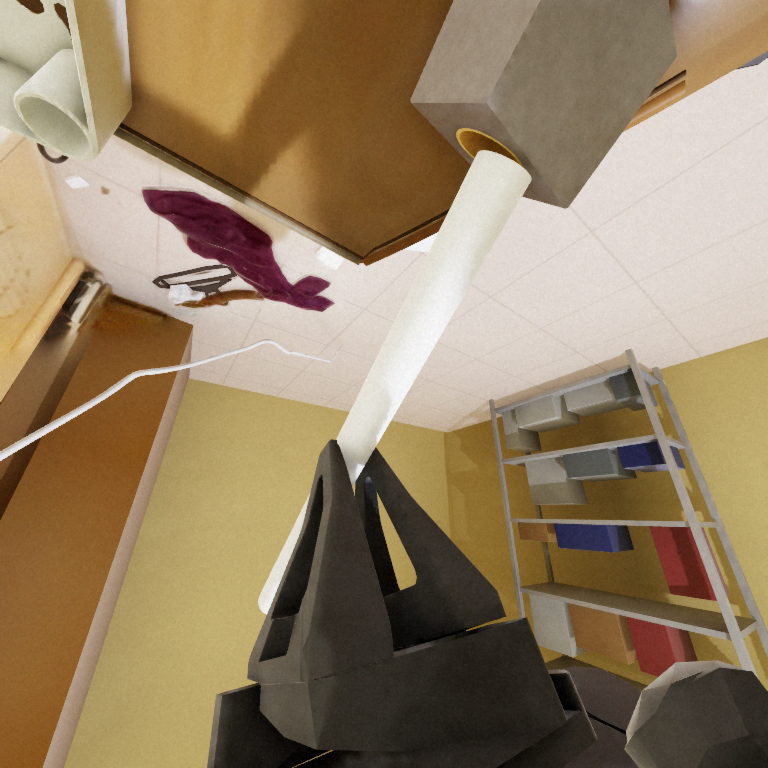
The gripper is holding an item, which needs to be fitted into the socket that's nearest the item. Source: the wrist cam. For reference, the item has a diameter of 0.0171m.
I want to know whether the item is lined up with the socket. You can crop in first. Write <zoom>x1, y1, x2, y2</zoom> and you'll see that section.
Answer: <zoom>340, 80, 640, 380</zoom>
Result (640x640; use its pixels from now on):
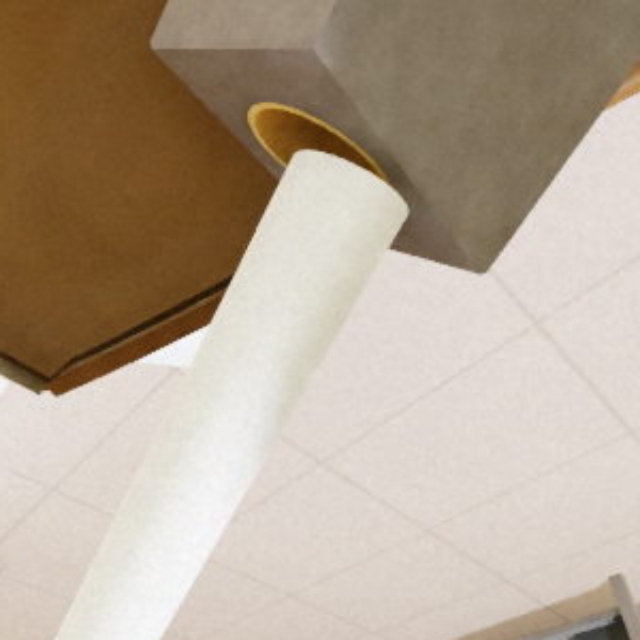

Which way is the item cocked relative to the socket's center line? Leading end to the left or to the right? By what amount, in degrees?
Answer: 3° left

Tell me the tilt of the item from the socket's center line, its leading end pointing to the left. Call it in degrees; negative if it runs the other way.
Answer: 3

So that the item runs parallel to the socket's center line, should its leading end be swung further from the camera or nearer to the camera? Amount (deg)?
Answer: 1° further

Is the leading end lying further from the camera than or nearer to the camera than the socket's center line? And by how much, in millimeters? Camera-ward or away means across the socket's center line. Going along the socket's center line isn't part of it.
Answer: 7 mm nearer

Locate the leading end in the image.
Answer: (349, 186)

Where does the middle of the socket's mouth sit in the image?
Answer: (319, 159)

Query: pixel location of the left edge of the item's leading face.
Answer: (293, 155)

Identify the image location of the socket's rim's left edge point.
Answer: (254, 118)

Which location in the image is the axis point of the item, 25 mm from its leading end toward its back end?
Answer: (250, 371)

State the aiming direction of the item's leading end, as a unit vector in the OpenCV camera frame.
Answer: [0.42, -0.79, -0.44]

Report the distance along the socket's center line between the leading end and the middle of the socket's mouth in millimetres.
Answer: 3 mm

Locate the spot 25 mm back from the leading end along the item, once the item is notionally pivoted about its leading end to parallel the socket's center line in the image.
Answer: (242, 366)

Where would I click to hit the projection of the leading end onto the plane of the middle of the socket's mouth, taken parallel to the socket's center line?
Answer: (362, 164)

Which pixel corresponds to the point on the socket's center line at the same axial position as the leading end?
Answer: (308, 180)
